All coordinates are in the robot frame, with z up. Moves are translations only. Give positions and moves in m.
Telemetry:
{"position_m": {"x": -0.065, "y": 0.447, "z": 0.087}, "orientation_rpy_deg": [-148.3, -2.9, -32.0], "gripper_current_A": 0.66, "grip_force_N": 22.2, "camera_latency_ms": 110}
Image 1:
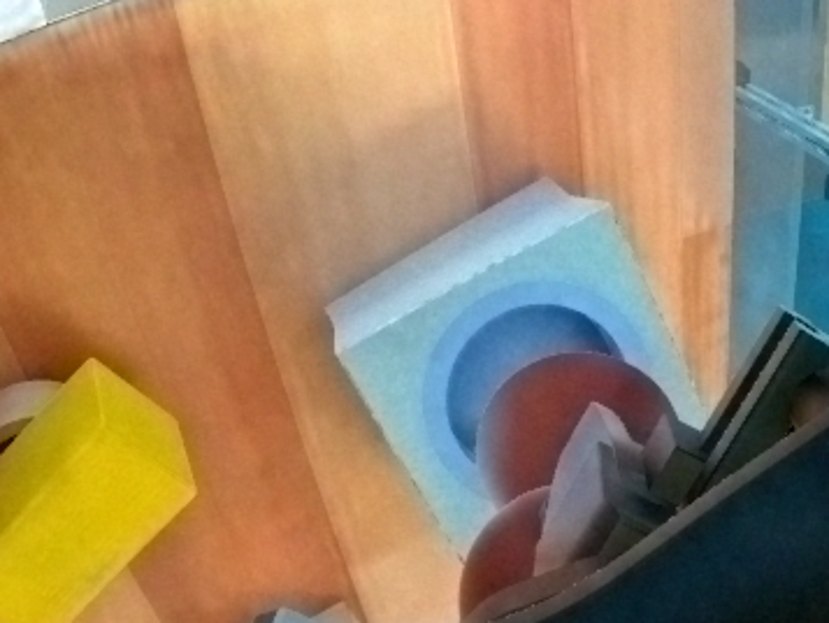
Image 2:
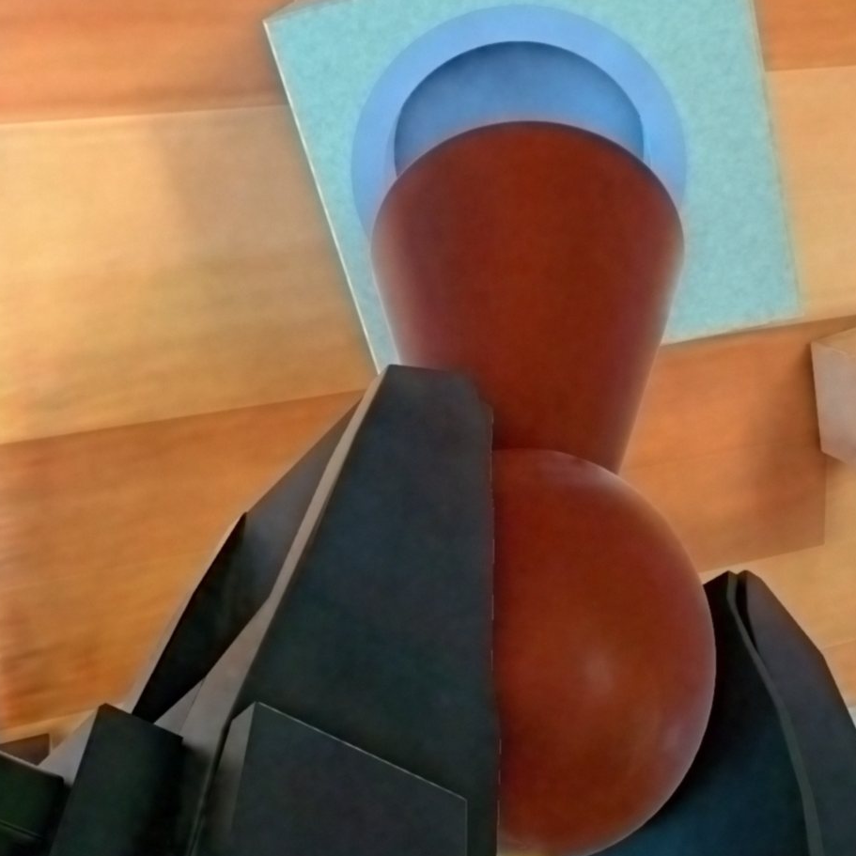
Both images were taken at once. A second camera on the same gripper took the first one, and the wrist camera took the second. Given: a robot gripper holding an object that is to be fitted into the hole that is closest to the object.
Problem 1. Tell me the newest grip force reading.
22.2 N
